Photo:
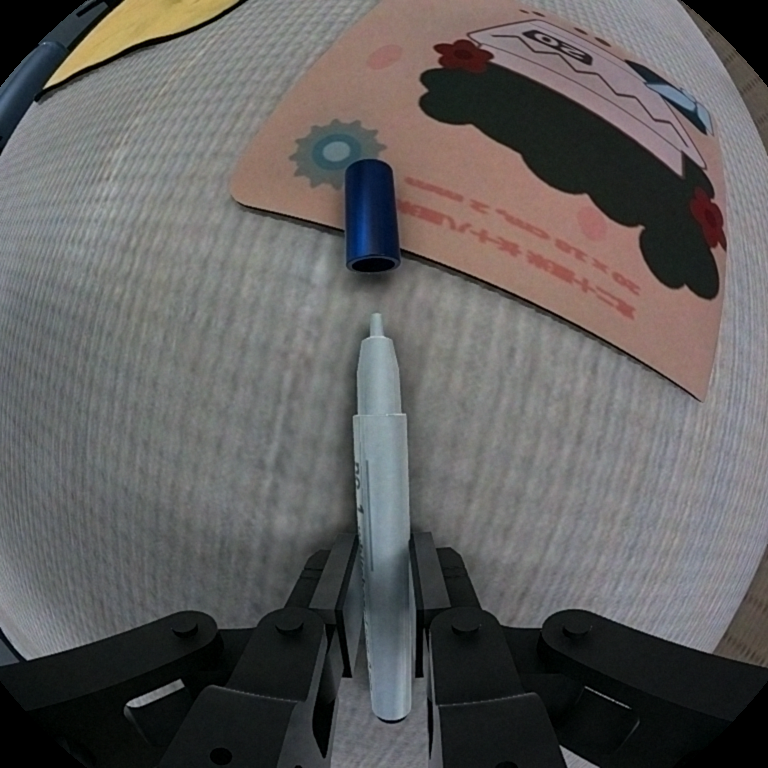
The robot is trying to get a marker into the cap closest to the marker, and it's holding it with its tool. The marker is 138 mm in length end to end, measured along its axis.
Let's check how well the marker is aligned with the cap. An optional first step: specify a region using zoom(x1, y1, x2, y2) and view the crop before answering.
zoom(270, 220, 480, 430)
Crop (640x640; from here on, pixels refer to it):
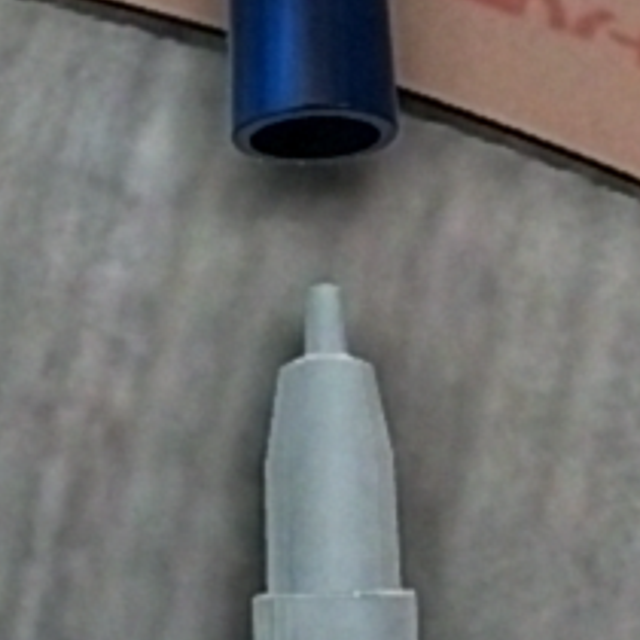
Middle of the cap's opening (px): (315, 138)
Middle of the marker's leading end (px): (323, 288)
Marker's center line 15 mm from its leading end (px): (329, 459)
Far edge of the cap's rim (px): (316, 159)
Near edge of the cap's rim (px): (313, 115)
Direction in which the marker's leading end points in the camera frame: [-0.04, -1.00, 0.07]
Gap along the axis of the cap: 13 mm
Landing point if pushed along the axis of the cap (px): (316, 147)
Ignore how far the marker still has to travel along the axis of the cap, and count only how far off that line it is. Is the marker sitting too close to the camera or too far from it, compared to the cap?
Too far
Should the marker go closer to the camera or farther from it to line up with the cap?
Closer
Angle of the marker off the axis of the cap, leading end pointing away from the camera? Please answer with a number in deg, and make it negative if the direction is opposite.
5
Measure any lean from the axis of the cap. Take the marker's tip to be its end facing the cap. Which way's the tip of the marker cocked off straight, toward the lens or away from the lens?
Away
